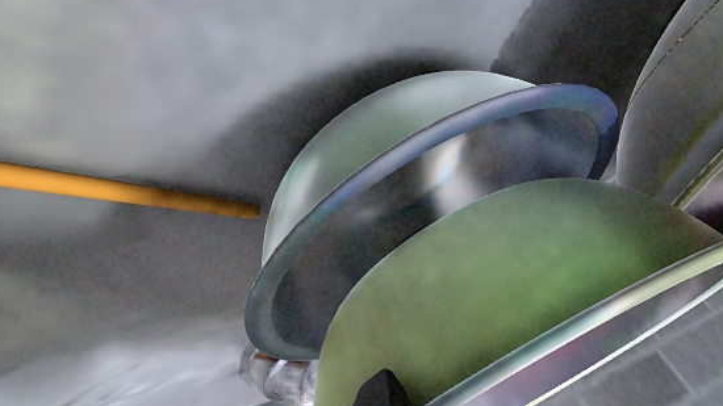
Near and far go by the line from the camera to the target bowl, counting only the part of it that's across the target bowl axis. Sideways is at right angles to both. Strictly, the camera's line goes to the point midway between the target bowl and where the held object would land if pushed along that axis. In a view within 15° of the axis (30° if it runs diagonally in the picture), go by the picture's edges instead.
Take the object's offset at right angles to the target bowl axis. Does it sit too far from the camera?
No.
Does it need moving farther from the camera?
Yes.
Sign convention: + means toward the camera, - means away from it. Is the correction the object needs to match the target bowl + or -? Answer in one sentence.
The correction is -.
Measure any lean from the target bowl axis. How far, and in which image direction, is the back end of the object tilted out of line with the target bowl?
2° to the left
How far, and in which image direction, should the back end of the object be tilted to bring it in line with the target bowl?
2° to the right
